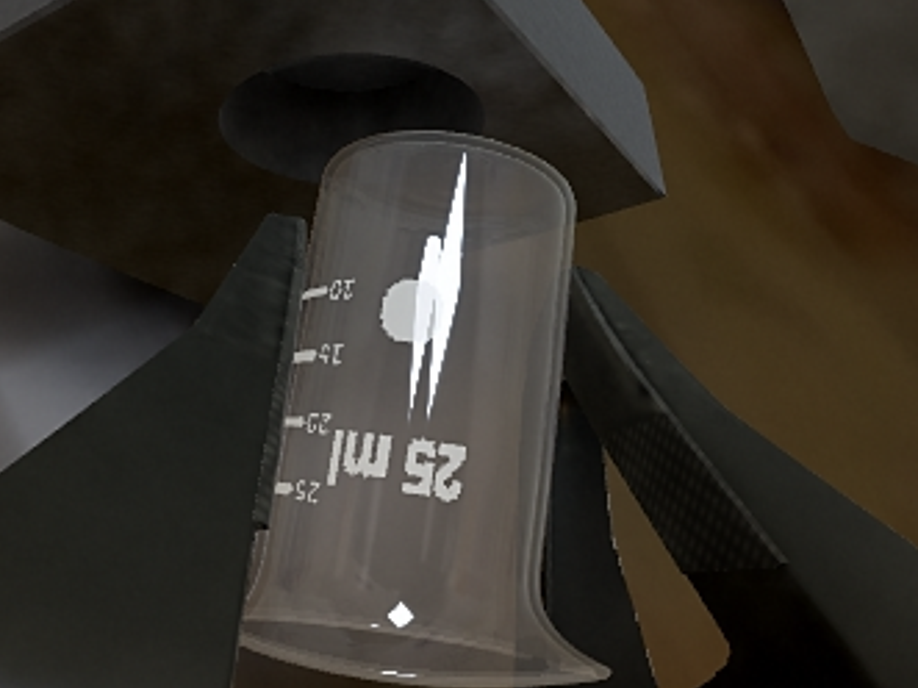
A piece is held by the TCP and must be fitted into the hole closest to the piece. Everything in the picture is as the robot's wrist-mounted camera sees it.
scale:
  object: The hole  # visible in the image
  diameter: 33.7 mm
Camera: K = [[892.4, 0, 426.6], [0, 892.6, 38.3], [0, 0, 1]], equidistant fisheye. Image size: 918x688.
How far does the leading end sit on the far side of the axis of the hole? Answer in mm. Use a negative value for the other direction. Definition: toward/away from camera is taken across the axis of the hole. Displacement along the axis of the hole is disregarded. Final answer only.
4.6
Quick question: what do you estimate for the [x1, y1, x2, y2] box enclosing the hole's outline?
[218, 53, 485, 184]
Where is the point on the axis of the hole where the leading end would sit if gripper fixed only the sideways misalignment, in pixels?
(352, 164)
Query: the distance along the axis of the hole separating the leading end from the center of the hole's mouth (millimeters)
5.2 mm
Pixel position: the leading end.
(451, 175)
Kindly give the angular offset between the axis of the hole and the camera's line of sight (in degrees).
61°
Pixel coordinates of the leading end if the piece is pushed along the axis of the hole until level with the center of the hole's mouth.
(448, 140)
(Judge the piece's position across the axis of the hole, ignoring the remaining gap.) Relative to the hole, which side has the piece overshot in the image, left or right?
Right
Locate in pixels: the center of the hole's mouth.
(352, 127)
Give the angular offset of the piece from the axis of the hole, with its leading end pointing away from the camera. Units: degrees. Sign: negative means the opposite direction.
-4
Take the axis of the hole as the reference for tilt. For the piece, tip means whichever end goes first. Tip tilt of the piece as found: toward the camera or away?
As found, the tip is tilted 4° toward the camera.
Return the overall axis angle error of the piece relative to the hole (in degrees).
11°
